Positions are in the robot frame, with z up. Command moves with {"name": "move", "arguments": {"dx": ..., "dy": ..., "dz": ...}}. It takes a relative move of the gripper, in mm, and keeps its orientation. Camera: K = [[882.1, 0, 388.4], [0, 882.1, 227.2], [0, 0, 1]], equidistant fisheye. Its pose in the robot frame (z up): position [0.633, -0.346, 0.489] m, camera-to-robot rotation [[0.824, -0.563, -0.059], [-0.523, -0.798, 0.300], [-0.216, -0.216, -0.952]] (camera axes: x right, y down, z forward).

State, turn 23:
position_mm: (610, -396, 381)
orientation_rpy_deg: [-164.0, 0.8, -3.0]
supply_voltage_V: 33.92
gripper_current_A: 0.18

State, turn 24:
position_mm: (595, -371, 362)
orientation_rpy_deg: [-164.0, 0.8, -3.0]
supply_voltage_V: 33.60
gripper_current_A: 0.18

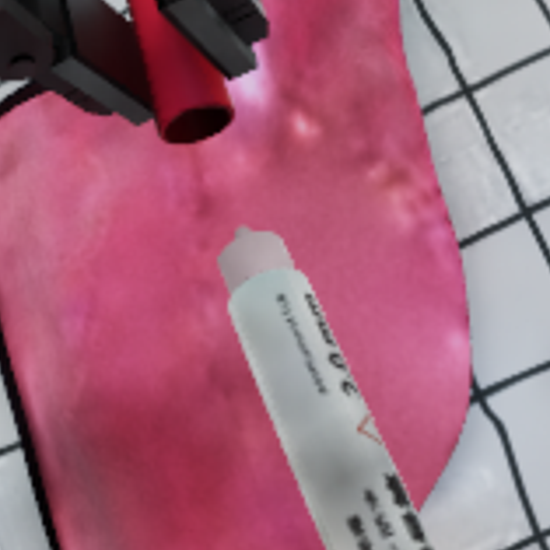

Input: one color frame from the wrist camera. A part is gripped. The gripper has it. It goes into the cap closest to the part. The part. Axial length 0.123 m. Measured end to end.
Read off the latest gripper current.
0.18 A
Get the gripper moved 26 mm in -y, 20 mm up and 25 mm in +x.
{"name": "move", "arguments": {"dx": 25, "dy": -26, "dz": 20}}
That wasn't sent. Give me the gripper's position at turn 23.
(610, -396, 381)
